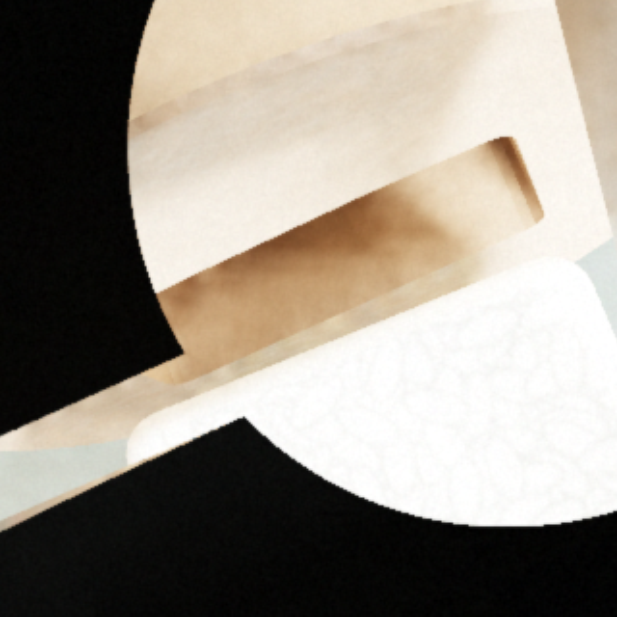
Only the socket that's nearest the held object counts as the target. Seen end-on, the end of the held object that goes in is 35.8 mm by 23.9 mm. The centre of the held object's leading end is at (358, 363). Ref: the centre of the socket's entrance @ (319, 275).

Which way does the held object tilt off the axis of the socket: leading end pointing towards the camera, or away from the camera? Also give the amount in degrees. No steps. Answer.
0°
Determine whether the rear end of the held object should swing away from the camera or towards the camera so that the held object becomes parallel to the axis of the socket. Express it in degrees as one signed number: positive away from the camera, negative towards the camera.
0
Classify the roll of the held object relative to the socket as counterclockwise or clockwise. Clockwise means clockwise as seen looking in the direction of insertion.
clockwise
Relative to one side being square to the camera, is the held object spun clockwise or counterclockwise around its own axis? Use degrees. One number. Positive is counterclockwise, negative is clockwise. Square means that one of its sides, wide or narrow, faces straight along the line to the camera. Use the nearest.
3
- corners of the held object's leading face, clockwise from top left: (113, 422), (564, 235), (561, 314), (197, 463)
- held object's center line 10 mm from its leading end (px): (404, 480)
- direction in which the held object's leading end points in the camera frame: [-0.35, -0.92, 0.16]
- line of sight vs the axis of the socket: 72°
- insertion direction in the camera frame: [-0.35, -0.92, 0.16]
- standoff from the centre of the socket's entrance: 8.0 mm
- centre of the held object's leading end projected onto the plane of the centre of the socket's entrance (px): (323, 273)
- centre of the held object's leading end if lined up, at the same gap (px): (354, 366)
